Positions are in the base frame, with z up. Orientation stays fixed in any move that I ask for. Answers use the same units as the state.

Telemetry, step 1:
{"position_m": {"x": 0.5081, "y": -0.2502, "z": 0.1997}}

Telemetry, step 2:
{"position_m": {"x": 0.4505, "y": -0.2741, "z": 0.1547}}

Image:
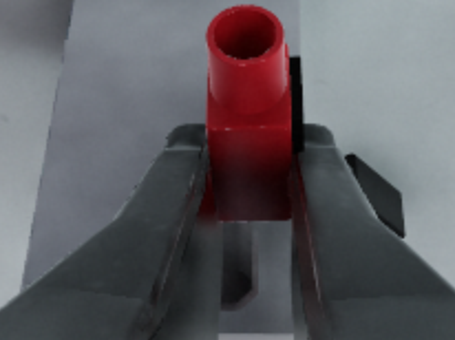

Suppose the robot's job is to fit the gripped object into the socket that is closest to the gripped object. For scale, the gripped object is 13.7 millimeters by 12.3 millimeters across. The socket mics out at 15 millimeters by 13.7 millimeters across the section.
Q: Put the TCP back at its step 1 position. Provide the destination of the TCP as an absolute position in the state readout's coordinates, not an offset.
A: {"x": 0.5081, "y": -0.2502, "z": 0.1997}
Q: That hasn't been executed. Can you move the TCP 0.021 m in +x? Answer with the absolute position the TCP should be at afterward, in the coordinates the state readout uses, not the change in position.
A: {"x": 0.4715, "y": -0.2741, "z": 0.1547}
